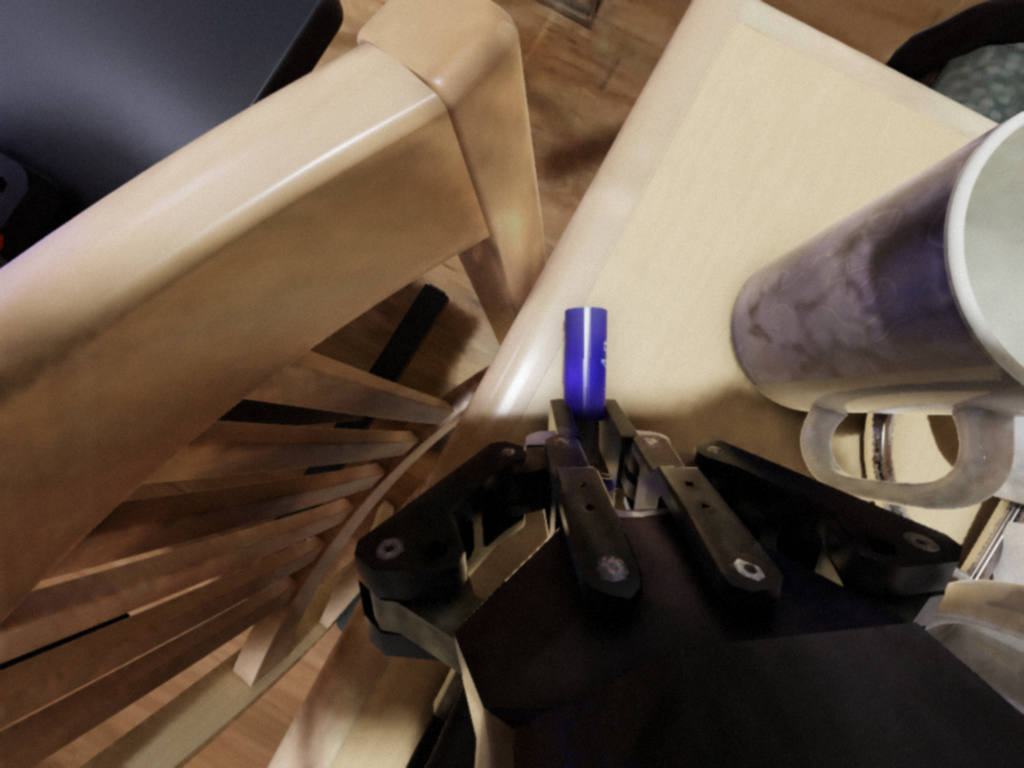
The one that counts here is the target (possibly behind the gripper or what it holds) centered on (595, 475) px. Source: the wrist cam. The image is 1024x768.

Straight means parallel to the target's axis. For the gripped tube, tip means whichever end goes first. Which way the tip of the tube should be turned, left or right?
It should be turned to the left.
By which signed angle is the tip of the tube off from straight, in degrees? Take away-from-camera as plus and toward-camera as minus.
+4°
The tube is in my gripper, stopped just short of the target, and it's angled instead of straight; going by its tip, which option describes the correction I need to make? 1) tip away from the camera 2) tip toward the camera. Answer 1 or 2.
2
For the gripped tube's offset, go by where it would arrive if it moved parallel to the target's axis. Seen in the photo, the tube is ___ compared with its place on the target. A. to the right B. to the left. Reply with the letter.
B
